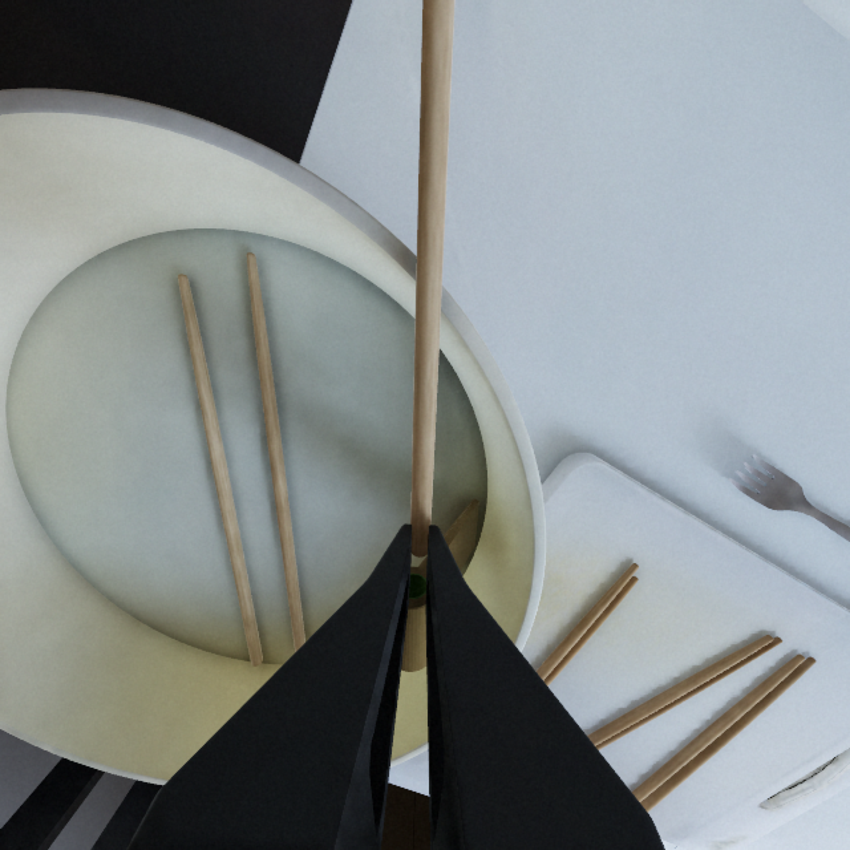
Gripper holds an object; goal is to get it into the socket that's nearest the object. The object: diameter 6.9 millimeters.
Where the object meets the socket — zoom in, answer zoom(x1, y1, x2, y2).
zoom(350, 490, 520, 660)
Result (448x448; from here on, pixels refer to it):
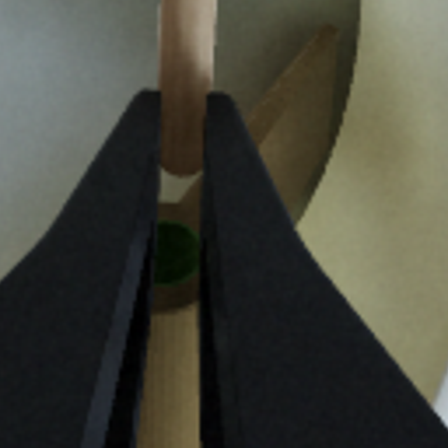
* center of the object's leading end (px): (182, 161)
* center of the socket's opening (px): (162, 251)
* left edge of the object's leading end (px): (155, 161)
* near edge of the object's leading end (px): (181, 181)
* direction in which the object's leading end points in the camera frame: [-0.03, 0.95, 0.30]
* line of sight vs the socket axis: 45°
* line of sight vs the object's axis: 50°
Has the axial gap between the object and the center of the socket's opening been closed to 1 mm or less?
no
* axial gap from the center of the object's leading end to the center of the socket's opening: 15.1 mm
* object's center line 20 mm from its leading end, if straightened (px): (185, 29)
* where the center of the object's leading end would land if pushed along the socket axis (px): (179, 252)
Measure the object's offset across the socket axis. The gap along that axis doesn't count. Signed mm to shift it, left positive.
2.4 mm
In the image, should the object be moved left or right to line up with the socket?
Left
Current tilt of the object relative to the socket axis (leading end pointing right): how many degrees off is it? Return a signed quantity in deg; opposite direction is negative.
0
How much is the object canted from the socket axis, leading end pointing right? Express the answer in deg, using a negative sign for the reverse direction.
0
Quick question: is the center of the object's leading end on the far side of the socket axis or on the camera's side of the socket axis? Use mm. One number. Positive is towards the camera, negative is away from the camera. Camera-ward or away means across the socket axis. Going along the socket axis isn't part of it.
0.1
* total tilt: 0°
